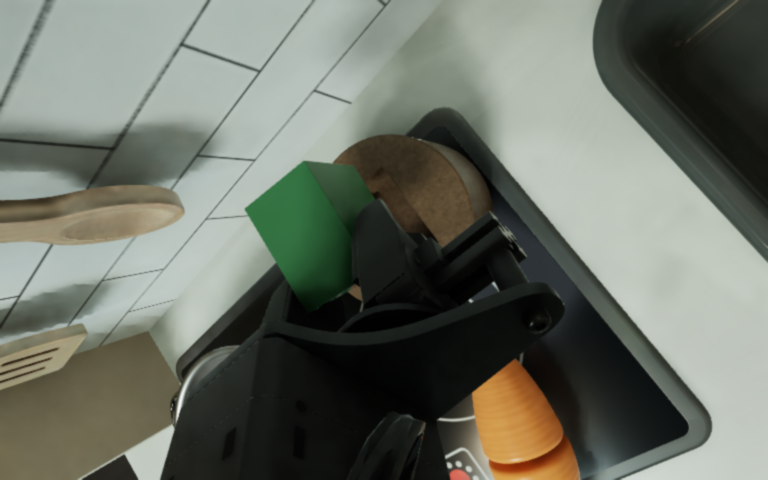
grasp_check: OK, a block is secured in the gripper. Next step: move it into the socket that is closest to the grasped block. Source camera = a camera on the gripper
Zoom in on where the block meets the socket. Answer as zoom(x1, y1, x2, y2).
zoom(240, 110, 470, 340)
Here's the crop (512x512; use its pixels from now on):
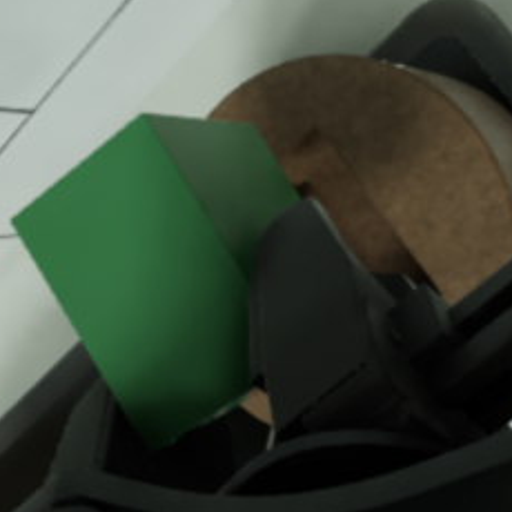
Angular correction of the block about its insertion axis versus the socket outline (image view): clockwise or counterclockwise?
counterclockwise
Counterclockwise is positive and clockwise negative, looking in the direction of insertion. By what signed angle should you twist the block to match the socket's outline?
+6°
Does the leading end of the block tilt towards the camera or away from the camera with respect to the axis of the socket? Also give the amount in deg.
away, 6 degrees
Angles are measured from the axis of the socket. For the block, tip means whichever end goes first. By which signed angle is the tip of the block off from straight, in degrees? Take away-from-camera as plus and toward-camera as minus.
+6°
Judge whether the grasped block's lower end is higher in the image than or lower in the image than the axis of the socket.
higher
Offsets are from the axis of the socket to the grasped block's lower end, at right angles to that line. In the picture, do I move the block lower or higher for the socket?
Move it lower in the picture.
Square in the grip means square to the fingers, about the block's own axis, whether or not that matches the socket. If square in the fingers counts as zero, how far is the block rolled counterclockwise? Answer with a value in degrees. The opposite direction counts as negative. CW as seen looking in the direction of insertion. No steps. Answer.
-7
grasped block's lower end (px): (254, 262)
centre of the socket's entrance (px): (325, 254)
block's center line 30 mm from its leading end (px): (169, 282)
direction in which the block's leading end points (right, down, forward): [0.33, -0.12, 0.94]
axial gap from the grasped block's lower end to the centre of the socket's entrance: 27.4 mm
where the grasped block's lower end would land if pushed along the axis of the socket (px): (323, 248)
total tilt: 6 degrees
